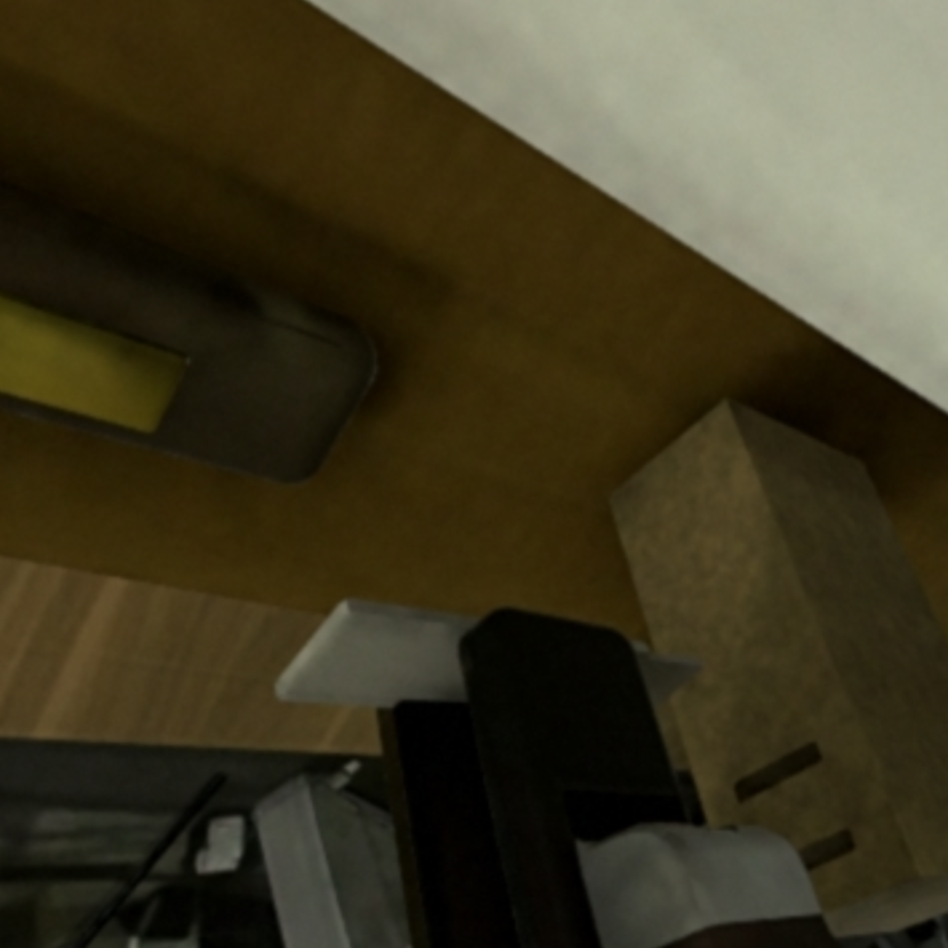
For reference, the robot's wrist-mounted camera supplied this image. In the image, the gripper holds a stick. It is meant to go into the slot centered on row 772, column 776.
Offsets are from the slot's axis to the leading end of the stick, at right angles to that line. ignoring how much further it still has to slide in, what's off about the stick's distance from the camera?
it's too far
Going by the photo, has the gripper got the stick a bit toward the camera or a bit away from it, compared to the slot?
A bit away from the camera, 2.8 mm.
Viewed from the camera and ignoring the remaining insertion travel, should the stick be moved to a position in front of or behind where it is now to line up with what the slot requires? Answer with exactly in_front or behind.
in_front
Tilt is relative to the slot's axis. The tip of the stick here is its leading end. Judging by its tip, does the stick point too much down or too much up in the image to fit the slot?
up
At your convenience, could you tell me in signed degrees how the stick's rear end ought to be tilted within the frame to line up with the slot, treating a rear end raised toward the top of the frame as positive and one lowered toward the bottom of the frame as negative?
+2°
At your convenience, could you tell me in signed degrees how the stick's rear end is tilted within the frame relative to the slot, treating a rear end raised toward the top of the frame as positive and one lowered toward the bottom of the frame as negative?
-2°
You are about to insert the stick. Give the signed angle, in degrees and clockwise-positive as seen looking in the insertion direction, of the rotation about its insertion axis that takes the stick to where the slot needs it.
+7°
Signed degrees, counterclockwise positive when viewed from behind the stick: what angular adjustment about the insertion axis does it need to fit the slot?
-7
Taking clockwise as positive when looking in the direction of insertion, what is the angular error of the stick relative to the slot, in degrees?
-7°
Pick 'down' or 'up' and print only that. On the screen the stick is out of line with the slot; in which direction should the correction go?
down
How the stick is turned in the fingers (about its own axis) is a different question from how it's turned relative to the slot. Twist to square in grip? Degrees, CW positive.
+7°
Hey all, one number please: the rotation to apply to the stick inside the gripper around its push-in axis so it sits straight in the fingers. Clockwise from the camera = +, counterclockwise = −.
7°
